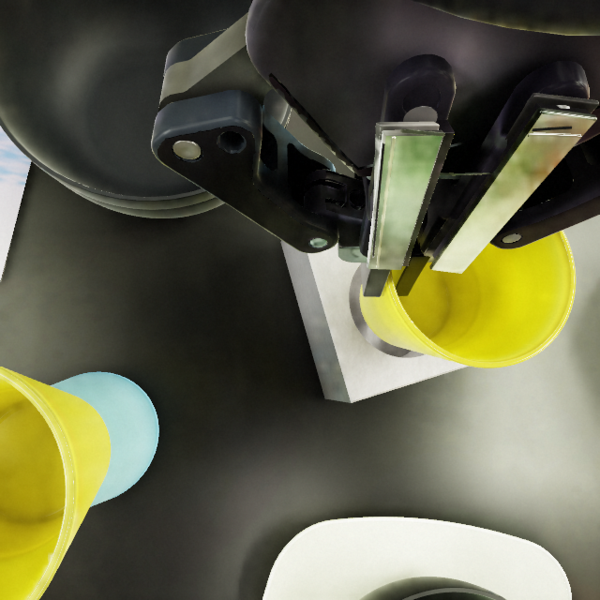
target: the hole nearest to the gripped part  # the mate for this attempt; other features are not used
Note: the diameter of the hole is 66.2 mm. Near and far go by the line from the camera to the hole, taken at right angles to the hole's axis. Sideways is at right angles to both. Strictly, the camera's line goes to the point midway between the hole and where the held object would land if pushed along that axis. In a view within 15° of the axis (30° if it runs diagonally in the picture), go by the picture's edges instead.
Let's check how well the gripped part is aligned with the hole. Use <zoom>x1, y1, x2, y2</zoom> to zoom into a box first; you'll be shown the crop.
<zoom>280, 190, 530, 440</zoom>
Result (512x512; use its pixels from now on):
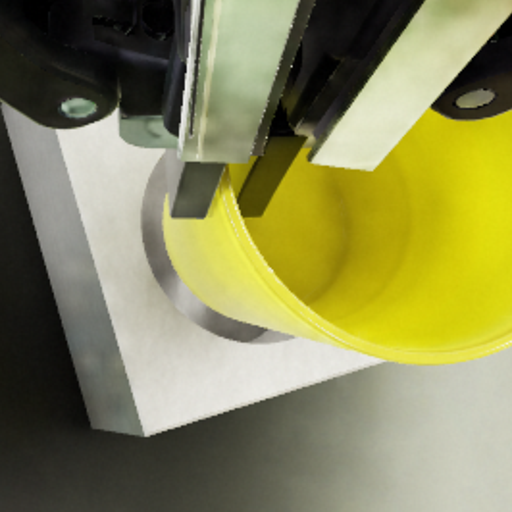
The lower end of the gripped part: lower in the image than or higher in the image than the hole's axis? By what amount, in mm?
Lower, 0.2 mm
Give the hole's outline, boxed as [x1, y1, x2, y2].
[141, 115, 360, 344]
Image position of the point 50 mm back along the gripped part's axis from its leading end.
(337, 189)
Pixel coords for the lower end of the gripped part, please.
(256, 226)
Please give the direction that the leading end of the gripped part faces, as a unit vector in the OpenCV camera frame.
[-0.12, 0.17, 0.98]
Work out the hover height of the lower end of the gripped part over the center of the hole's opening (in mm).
2.0 mm
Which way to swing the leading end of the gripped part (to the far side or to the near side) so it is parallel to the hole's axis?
Near side
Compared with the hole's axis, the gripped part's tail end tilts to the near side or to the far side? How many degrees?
Near side, 3°
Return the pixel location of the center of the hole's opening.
(253, 226)
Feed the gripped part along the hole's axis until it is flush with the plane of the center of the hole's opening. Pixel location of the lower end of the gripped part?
(253, 227)
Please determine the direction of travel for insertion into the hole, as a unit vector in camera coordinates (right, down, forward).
[-0.17, 0.19, 0.97]
